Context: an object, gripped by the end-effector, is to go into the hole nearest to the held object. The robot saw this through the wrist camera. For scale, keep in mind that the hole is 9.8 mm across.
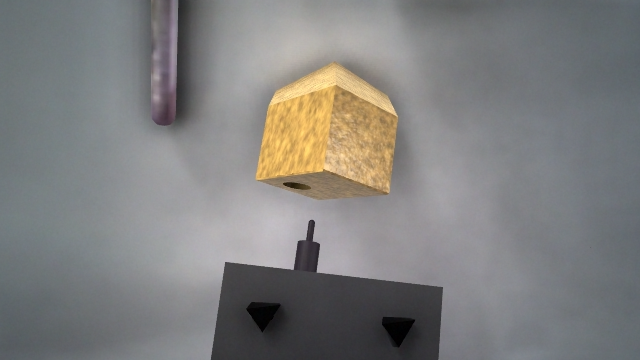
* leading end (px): (312, 219)
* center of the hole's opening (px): (297, 186)
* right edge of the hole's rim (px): (311, 188)
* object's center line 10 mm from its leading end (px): (308, 248)
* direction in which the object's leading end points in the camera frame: [0.13, -0.93, 0.35]
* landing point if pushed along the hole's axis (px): (316, 189)
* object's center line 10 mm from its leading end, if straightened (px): (307, 248)
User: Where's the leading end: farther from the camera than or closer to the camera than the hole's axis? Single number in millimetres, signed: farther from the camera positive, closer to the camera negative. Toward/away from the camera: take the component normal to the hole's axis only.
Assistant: 0.4
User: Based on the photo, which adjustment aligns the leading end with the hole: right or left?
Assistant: left
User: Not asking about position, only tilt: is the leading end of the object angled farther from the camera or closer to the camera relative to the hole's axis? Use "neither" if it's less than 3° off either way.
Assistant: farther
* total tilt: 7°
